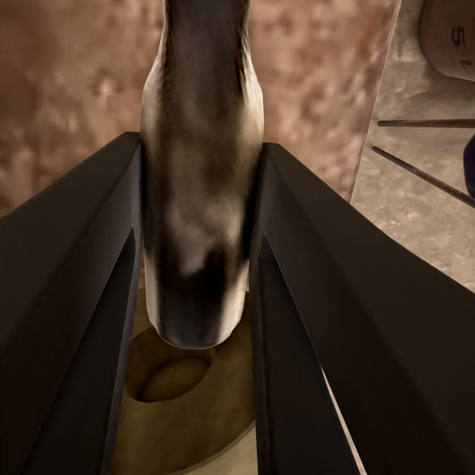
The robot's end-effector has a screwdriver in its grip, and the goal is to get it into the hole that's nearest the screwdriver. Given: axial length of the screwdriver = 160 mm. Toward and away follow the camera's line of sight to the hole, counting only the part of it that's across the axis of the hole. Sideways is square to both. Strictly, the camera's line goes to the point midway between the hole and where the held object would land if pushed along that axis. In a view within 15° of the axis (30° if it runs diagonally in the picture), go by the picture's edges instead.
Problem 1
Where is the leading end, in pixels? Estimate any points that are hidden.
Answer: [195, 325]
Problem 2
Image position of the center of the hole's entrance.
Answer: [165, 357]
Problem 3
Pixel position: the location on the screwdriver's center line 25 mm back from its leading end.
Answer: [197, 217]
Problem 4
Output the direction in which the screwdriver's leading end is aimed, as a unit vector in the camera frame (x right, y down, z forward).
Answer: [-0.07, 0.82, 0.56]
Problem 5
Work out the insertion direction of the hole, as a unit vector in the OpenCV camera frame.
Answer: [0.17, 0.78, 0.60]
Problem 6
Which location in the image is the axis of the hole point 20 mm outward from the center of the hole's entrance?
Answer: [134, 285]
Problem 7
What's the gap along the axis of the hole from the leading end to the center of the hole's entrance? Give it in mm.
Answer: 4.7 mm
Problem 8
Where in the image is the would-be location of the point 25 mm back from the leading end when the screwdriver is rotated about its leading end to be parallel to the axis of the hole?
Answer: [160, 223]
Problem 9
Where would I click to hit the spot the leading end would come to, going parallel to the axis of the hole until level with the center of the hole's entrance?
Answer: [200, 340]
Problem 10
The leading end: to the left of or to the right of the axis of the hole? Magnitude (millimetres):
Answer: right, 7.6 mm
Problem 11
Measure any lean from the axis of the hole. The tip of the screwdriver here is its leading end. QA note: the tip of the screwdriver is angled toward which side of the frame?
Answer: Left
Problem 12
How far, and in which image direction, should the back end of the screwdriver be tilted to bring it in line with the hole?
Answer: 14° to the left
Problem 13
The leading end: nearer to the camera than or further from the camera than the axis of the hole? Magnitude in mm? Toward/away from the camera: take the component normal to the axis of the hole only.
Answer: further, 0.5 mm
